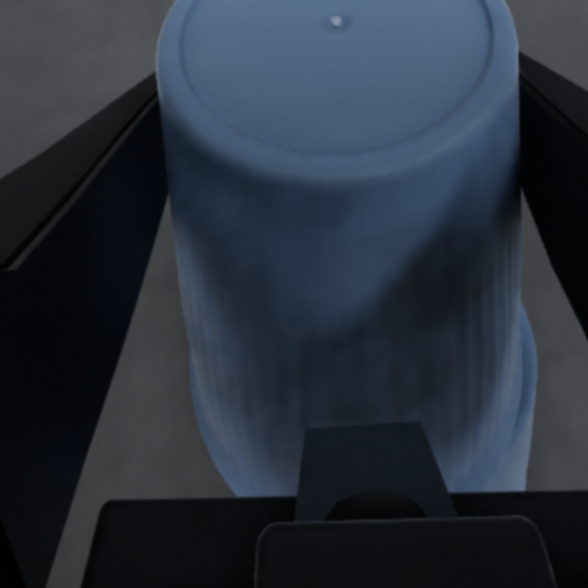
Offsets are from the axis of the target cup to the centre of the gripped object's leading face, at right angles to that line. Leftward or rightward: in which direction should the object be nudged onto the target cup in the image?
Rightward

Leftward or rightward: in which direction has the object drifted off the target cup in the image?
Leftward

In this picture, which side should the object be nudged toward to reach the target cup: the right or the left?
It should be nudged toward the right.

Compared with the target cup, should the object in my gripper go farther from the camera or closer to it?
It should go farther from the camera.

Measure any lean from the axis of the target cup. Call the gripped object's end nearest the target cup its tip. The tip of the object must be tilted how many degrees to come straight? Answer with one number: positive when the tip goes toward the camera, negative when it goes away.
-4°

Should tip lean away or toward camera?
away
